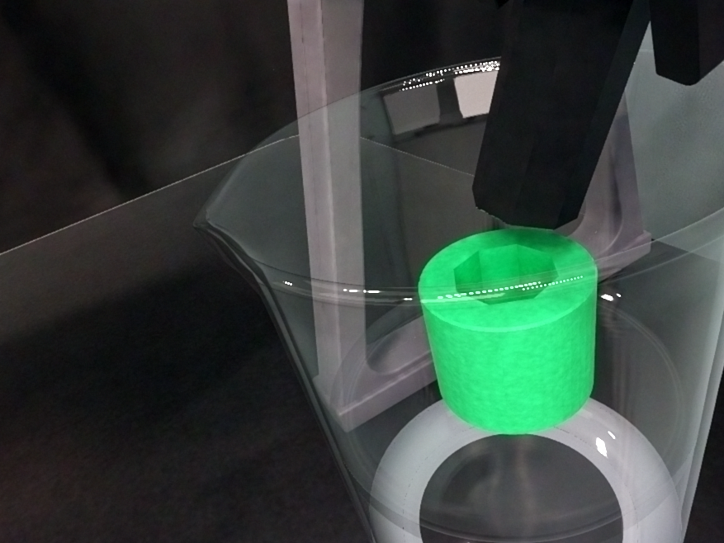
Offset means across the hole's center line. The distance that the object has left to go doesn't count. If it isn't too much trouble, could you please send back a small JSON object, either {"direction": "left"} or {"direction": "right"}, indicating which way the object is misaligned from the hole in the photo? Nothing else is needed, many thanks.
{"direction": "right"}
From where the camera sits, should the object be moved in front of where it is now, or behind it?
in front
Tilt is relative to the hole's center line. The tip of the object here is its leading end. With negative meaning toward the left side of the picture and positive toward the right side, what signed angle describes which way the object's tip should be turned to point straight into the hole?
+18°
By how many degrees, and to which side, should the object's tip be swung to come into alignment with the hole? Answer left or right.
18 degrees, right
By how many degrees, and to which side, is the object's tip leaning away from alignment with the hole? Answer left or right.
18 degrees, left
